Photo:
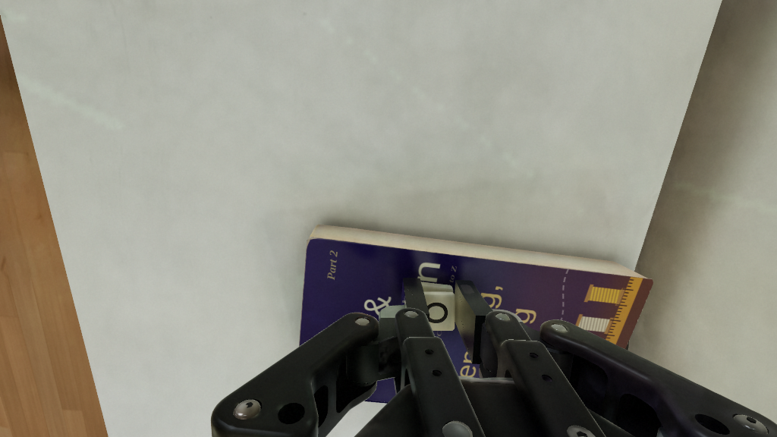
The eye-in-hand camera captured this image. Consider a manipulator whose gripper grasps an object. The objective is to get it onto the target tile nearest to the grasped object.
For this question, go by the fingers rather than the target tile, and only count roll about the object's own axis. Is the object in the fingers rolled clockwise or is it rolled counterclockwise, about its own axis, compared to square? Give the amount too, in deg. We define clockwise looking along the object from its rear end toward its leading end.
counterclockwise, 2 deg

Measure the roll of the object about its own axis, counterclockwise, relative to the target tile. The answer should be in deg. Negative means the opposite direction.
8

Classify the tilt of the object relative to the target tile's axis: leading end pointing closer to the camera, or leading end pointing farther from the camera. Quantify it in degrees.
farther, 12 deg

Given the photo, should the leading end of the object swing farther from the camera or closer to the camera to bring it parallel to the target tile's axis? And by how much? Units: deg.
closer, 12 deg
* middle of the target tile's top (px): [433, 303]
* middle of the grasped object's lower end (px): [435, 309]
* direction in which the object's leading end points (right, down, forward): [-0.01, -0.09, 1.00]
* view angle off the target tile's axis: 34 deg
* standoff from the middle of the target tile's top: 6.5 mm
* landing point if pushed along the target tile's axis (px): [432, 302]
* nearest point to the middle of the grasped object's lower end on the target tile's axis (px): [435, 310]
